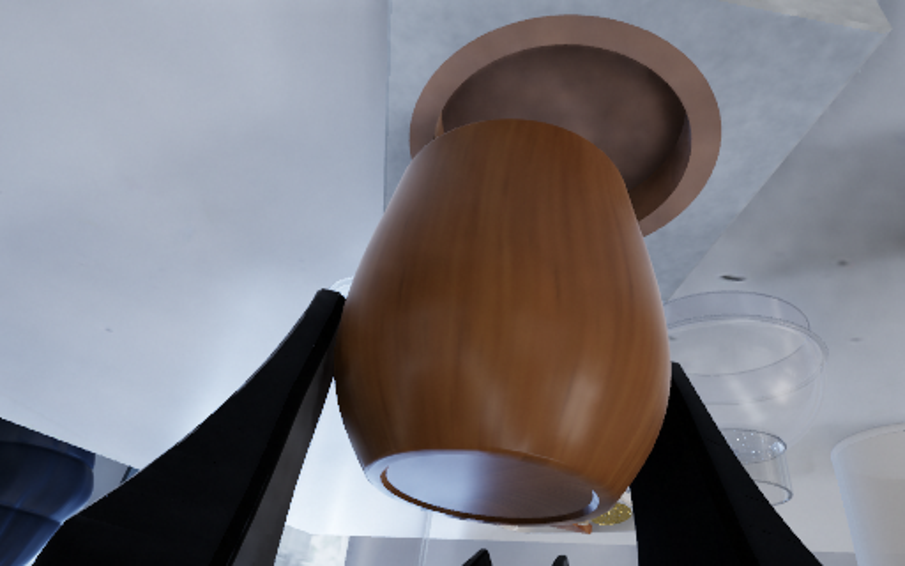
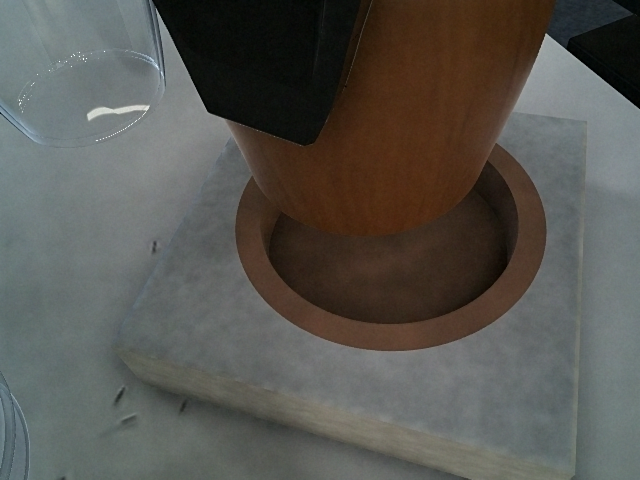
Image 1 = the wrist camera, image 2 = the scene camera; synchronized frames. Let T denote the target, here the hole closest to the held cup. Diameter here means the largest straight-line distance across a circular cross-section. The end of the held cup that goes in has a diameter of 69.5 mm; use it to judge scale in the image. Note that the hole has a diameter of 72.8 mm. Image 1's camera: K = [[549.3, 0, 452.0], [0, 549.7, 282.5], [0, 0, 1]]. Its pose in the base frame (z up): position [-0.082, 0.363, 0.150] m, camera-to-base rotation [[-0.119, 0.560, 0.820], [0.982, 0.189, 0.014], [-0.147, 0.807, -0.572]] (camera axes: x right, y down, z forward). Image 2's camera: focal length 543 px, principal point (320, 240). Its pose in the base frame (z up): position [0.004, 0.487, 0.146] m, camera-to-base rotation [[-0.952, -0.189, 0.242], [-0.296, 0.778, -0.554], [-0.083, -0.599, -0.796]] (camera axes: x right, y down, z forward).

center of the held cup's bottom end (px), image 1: (510, 210)
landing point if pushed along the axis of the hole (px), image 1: (514, 175)
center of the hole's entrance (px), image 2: (386, 210)

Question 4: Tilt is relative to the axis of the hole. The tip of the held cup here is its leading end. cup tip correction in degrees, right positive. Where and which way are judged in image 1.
2

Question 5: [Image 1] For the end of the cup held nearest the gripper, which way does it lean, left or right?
right
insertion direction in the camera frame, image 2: [0.08, 0.60, 0.80]
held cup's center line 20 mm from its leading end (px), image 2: (364, 86)

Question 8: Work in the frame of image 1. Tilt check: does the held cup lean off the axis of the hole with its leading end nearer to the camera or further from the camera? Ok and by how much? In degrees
1° further

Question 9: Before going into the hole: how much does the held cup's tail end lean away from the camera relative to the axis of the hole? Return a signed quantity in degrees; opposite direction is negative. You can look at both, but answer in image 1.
-1

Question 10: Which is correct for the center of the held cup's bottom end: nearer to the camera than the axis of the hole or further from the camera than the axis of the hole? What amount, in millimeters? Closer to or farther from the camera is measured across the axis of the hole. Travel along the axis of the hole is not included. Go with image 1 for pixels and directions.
6.7 mm further

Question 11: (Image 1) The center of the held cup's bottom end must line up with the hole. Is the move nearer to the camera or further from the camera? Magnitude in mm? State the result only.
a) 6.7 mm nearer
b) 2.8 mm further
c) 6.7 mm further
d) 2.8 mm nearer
a
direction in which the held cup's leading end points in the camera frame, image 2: [0.07, 0.58, 0.81]
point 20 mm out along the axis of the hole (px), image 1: (553, 211)
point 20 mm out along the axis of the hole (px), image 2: (387, 160)
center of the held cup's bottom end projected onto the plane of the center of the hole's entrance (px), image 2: (365, 179)
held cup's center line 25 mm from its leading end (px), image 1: (504, 279)
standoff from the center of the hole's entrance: 14.5 mm

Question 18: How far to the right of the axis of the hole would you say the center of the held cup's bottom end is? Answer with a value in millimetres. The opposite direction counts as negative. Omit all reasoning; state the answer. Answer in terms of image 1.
-11.9
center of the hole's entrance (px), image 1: (556, 161)
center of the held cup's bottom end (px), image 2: (364, 143)

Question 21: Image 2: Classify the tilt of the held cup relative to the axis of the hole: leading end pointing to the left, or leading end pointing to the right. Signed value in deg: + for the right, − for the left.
-1

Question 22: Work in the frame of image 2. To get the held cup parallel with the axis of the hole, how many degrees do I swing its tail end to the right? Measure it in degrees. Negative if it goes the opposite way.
-1
